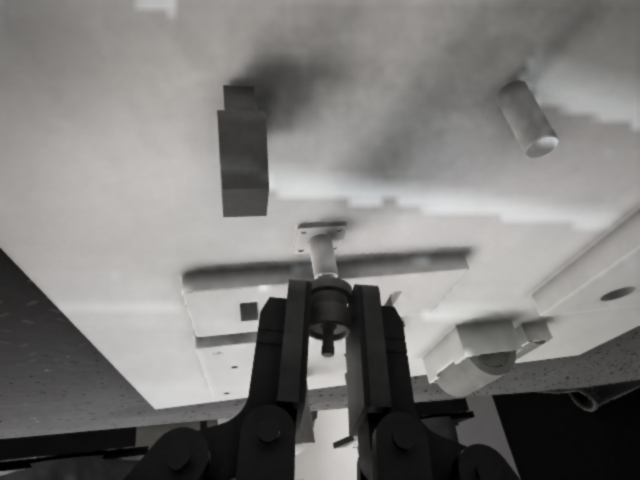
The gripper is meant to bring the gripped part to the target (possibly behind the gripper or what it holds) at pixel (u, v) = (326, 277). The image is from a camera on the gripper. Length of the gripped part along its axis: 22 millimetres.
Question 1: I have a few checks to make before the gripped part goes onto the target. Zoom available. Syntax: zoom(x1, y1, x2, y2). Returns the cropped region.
zoom(270, 210, 420, 360)
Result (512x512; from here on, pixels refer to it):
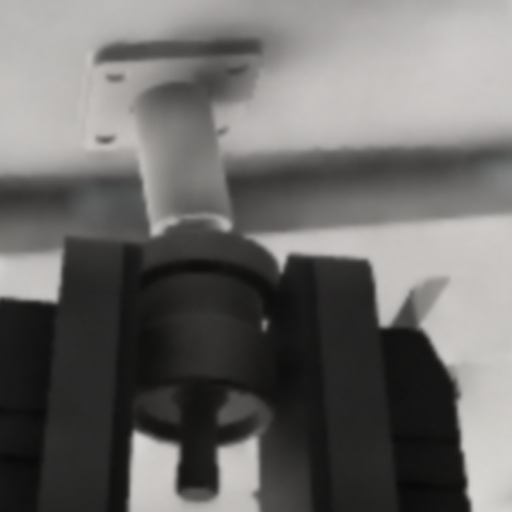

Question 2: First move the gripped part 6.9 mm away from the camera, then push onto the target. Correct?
No. Swing the gripped part's tail end 10 degrees right and 7 degrees away from the camera, pivoting on its leading end. Then make that move, and push it straight on.

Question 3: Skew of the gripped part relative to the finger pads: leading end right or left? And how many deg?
0 degrees

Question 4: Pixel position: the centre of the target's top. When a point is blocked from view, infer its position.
(193, 231)

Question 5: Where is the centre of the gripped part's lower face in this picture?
(201, 268)

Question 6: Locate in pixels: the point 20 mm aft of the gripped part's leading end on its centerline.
(197, 471)

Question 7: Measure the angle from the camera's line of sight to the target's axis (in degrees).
64 degrees

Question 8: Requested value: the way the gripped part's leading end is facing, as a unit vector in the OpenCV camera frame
[0.03, -0.79, 0.61]

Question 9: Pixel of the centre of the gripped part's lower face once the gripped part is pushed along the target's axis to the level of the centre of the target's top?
(189, 200)
